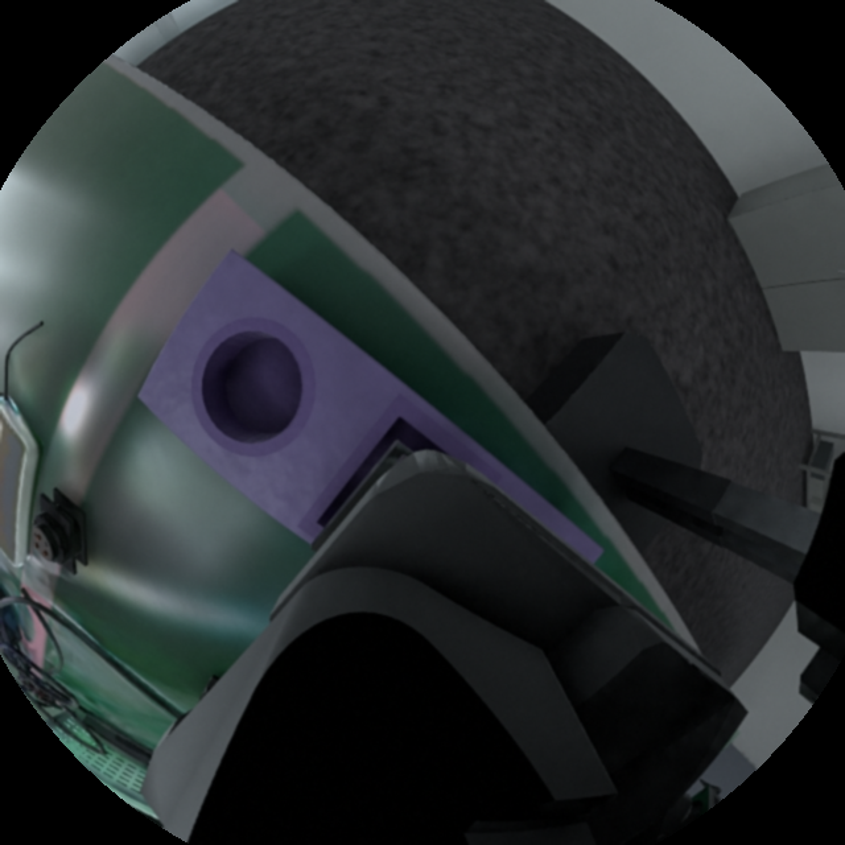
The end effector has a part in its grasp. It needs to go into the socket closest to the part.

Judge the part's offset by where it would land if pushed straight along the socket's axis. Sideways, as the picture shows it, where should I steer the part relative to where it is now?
Further right

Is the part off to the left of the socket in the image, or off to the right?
It's off to the left.

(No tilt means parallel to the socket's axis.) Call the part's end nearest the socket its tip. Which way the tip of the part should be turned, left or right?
It should be turned to the right.

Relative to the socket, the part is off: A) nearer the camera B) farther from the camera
B

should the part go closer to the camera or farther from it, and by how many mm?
closer to the camera, 4.6 mm

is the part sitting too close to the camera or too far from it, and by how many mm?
too far from the camera, 4.6 mm

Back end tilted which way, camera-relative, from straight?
Away from the camera.
